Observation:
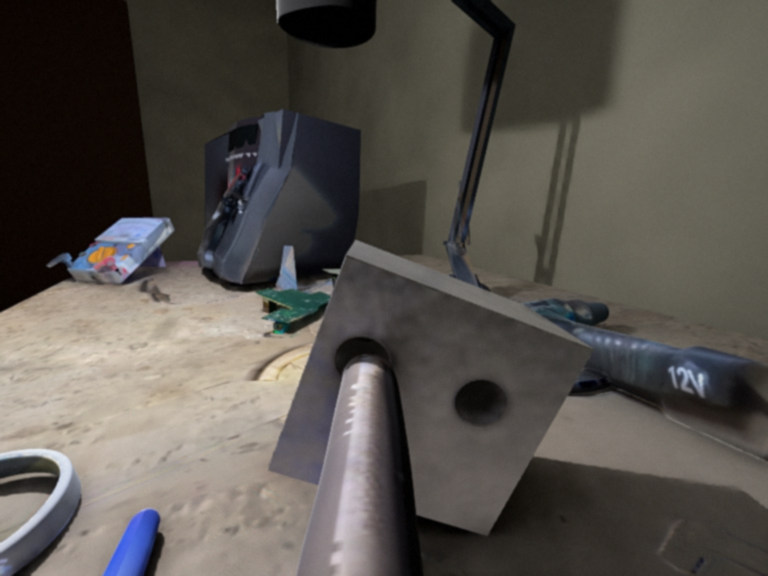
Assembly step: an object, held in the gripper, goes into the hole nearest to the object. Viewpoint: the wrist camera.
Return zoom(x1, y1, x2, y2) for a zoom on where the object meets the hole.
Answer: zoom(240, 256, 560, 576)
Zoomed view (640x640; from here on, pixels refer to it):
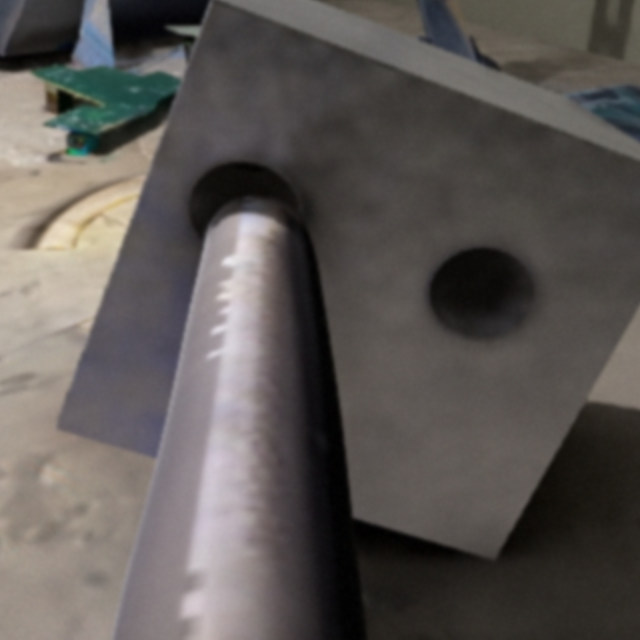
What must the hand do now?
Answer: Tilt the object's rear end 6° farther from the camera, pivoting on its leading end. Move the object 2.9 mm left and 5.1 mm closer to the camera. Then push it straight in.
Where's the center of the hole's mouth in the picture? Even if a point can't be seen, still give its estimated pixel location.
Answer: x=243, y=212
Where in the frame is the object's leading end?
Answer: x=258, y=242
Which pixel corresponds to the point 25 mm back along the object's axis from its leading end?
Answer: x=257, y=317
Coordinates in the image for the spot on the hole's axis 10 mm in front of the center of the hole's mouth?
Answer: x=241, y=240
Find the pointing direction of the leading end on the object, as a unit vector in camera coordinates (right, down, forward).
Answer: [-0.04, -0.13, 0.99]
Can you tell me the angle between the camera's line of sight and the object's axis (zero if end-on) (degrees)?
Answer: 23
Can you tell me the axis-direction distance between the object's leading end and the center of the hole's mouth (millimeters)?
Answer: 1.0
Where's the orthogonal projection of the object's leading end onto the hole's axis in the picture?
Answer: x=243, y=214
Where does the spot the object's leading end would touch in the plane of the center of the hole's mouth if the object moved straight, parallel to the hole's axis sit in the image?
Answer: x=258, y=239
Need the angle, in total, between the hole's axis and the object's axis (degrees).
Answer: 6
